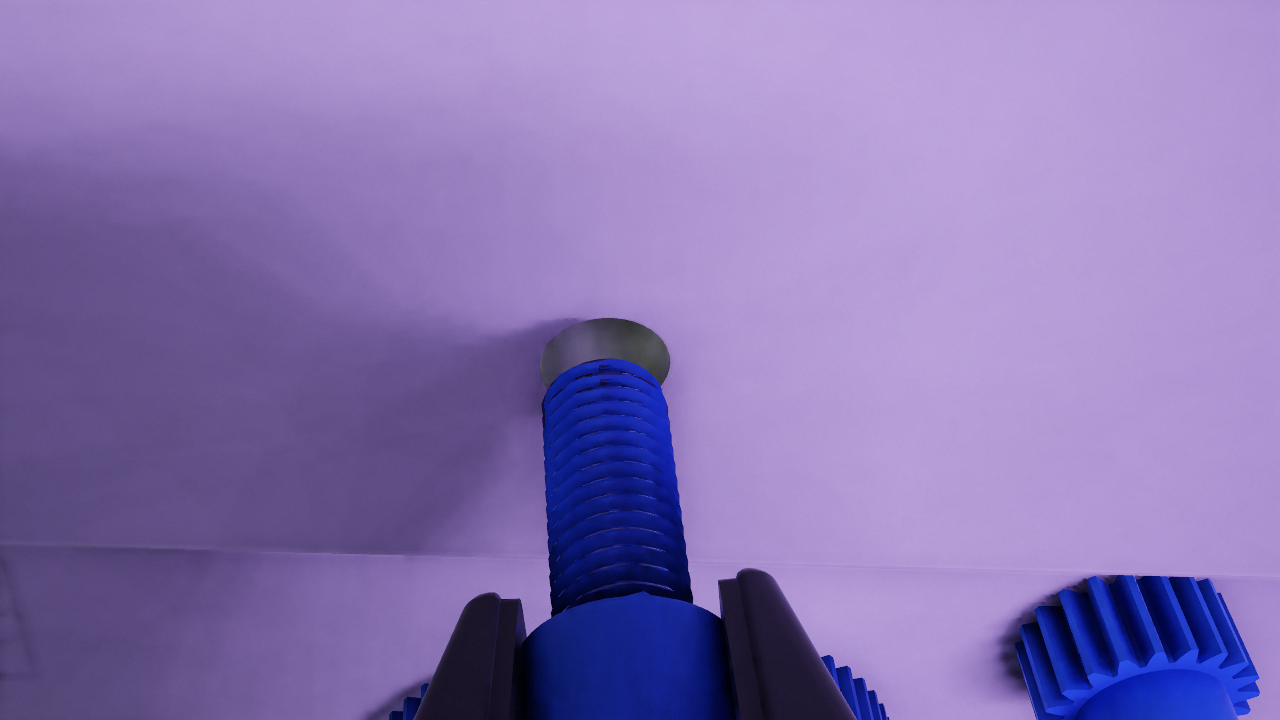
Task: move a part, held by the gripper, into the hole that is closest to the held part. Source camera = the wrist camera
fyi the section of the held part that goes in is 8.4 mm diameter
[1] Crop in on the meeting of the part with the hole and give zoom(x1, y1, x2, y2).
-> zoom(210, 30, 900, 720)
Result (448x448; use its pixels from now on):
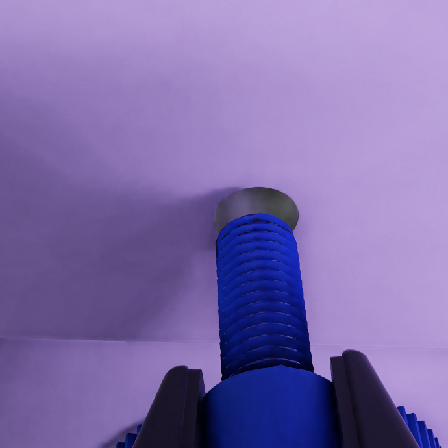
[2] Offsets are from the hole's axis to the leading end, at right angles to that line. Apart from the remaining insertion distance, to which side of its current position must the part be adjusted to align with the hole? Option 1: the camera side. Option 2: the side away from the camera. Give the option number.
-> 2
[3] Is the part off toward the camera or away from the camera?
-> toward the camera
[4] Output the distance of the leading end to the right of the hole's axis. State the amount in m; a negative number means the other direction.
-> -0.0002
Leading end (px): [256, 242]
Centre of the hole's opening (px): [256, 218]
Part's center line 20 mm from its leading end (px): [271, 407]
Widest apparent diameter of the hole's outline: 84 px
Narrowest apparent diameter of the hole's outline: 58 px
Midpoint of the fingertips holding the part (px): [279, 414]
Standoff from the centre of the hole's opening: 0.0053 m
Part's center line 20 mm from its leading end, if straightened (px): [269, 409]
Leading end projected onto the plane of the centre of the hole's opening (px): [253, 206]
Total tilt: 1°
